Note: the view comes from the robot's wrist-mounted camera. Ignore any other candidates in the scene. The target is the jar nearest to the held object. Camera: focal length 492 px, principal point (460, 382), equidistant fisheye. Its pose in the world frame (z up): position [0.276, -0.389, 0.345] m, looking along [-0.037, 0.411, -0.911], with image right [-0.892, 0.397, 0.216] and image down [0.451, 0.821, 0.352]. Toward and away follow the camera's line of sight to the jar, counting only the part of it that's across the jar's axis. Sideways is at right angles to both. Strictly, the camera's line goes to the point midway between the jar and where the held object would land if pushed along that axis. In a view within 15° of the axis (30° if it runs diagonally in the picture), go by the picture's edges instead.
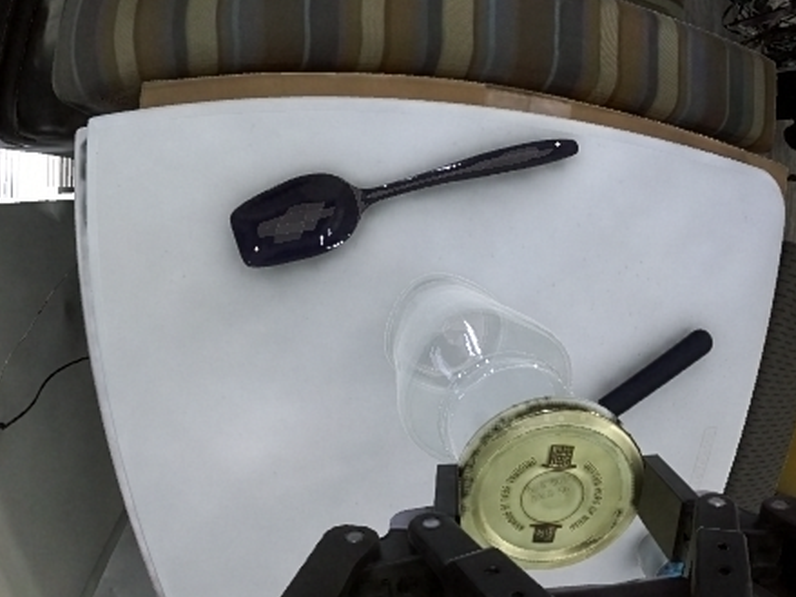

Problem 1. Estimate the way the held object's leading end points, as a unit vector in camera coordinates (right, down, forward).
[-0.02, -0.37, 0.93]

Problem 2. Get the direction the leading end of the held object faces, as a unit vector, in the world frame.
[-0.19, 0.07, -0.98]

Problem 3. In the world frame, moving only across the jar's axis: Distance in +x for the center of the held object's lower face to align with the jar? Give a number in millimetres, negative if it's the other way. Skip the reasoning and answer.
-1

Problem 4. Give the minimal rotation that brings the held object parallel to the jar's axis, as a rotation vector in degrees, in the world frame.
[-4, -11, 0]

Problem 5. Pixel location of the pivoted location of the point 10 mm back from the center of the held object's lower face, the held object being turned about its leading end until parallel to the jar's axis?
(559, 497)

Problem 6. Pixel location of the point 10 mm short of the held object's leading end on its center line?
(553, 498)

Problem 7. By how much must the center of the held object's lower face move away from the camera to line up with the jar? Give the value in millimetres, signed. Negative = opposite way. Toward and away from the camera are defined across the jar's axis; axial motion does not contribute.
1

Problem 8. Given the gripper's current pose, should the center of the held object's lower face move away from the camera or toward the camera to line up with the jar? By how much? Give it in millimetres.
away, 1 mm

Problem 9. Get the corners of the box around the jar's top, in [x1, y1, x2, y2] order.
[445, 363, 579, 491]

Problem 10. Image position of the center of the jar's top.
(514, 430)

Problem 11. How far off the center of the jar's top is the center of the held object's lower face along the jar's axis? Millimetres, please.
41 mm

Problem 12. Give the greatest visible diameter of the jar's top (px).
141 px

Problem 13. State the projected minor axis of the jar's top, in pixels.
118 px

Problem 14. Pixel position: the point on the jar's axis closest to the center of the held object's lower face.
(550, 481)

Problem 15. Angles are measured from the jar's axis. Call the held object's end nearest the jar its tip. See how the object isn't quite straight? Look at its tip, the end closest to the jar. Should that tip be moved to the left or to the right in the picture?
Left

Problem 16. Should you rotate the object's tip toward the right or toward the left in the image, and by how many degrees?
Toward the left, 10°

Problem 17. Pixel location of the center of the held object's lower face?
(548, 481)

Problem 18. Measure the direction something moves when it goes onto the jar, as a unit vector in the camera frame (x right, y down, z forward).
[-0.22, -0.35, 0.91]

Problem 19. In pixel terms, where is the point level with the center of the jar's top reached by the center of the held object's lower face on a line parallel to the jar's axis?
(512, 430)
